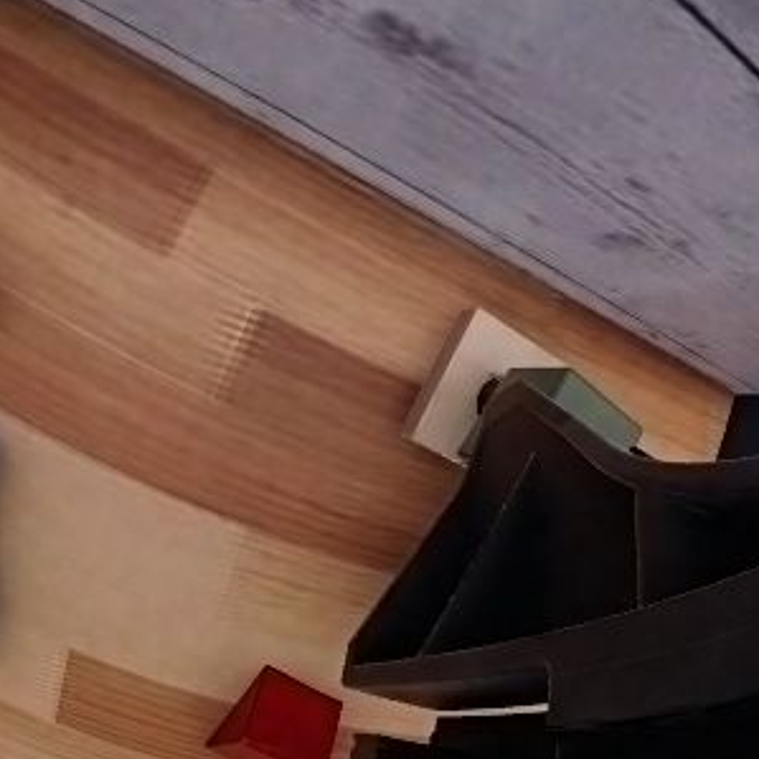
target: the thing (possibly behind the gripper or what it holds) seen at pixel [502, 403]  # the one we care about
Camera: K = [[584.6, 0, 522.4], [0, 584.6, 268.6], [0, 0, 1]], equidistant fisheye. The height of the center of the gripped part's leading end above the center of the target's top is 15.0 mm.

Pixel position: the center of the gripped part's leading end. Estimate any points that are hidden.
(520, 437)
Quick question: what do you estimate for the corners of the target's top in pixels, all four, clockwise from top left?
(477, 306), (579, 371), (525, 493), (411, 438)
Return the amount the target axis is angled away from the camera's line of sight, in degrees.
29.0
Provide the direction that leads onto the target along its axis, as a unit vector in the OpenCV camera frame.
[-0.51, 0.13, 0.85]
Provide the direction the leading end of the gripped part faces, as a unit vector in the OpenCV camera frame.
[-0.51, 0.14, 0.85]
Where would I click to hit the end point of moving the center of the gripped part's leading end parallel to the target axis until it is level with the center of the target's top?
(494, 431)
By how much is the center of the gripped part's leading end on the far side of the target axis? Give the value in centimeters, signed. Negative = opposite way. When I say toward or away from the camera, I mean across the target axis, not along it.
-0.05
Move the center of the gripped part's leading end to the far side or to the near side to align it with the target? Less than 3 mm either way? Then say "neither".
neither
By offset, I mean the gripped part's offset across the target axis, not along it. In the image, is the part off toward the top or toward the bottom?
Bottom
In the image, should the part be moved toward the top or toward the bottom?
Top
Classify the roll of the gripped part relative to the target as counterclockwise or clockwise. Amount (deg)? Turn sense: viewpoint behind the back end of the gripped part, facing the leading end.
7.8° clockwise
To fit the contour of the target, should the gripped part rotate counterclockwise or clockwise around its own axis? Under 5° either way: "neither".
counterclockwise
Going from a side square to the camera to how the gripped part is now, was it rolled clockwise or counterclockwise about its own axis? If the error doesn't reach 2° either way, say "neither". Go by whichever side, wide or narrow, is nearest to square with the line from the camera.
clockwise
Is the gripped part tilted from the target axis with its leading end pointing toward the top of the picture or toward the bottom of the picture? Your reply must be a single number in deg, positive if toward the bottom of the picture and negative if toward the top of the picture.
+0.9
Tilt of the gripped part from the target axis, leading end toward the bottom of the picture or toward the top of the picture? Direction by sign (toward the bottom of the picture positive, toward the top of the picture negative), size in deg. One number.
+0.9
